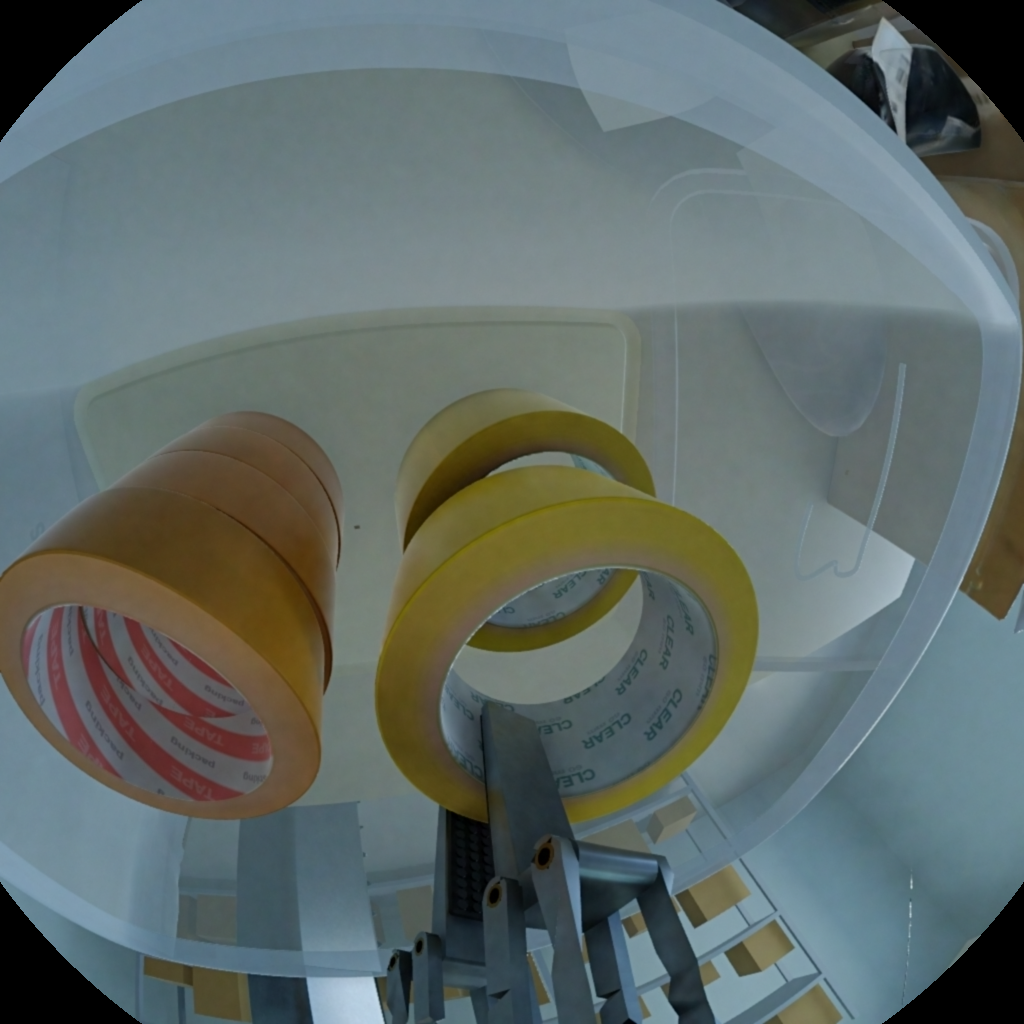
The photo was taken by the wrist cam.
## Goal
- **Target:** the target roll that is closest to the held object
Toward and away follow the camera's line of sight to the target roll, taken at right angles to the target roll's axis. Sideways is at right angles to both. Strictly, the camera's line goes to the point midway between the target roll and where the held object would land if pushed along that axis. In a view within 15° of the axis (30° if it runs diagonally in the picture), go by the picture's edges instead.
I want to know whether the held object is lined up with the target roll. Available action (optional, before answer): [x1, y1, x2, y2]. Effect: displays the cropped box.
[210, 300, 760, 850]
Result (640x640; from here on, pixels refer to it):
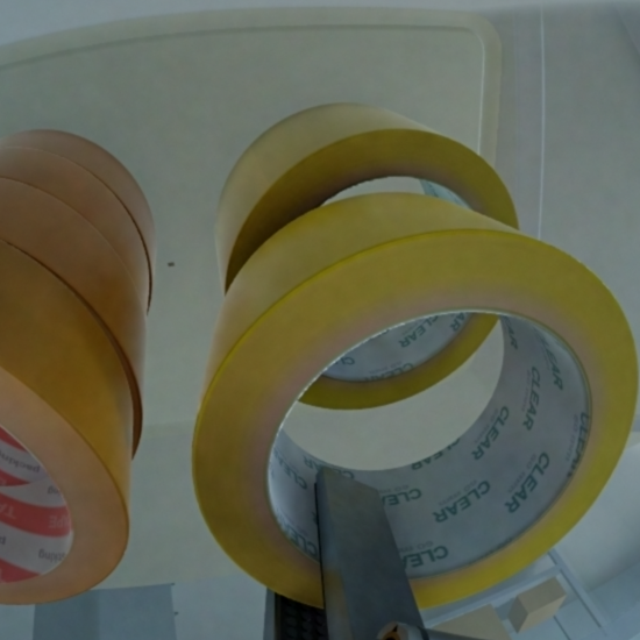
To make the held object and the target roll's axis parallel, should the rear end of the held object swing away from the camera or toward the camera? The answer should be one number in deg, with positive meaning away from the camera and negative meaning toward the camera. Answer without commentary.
+13
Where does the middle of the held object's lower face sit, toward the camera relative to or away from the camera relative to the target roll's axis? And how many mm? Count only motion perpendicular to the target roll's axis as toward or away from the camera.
11.9 mm away
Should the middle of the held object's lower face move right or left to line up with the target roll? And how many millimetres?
15.1 mm right
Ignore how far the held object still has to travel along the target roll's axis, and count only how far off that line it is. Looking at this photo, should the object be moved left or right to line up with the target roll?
It should be moved right.
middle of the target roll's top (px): (387, 288)
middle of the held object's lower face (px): (385, 363)
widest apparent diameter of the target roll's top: 315 px
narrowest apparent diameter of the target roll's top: 259 px
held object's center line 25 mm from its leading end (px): (404, 399)
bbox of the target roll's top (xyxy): [225, 128, 521, 410]
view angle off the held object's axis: 30 degrees
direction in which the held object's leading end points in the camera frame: [-0.17, -0.23, 0.96]
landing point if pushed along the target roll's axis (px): (367, 332)
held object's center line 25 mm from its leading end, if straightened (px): (414, 410)
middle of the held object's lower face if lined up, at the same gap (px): (408, 317)
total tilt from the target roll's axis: 13 degrees
